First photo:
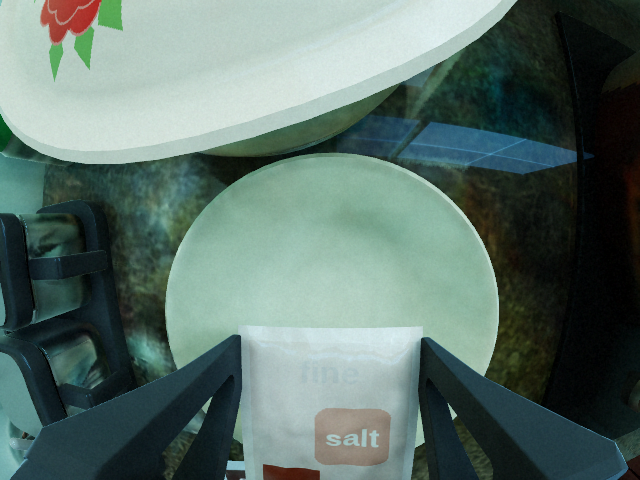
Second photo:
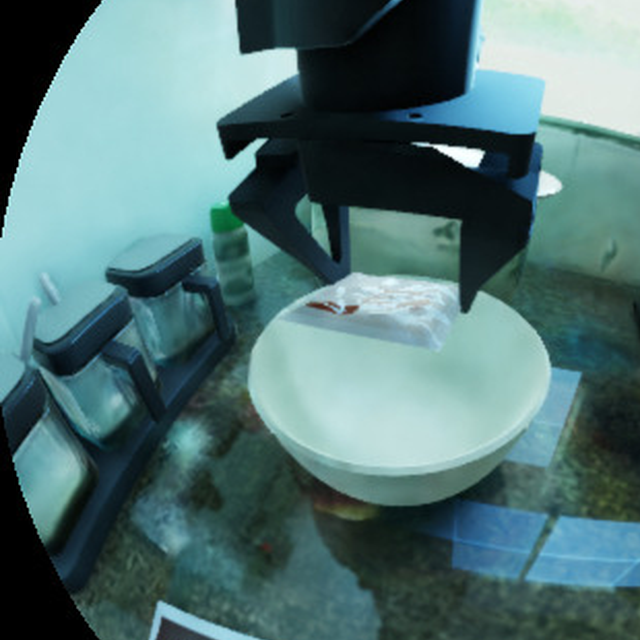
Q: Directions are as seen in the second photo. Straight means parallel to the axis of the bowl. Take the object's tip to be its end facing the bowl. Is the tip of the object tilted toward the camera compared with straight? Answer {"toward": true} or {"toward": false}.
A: {"toward": true}

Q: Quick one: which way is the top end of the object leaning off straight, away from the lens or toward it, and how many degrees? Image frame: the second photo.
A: Away from the lens, 11°

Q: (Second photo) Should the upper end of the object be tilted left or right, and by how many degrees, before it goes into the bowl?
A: Left, 4 degrees

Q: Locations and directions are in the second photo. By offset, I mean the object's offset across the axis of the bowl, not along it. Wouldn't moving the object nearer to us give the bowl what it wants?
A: No

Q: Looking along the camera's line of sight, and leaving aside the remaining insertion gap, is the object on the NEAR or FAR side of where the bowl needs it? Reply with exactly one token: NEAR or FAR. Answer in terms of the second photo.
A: NEAR

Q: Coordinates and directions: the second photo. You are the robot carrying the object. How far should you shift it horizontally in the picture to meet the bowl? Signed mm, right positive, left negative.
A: +6.4 mm
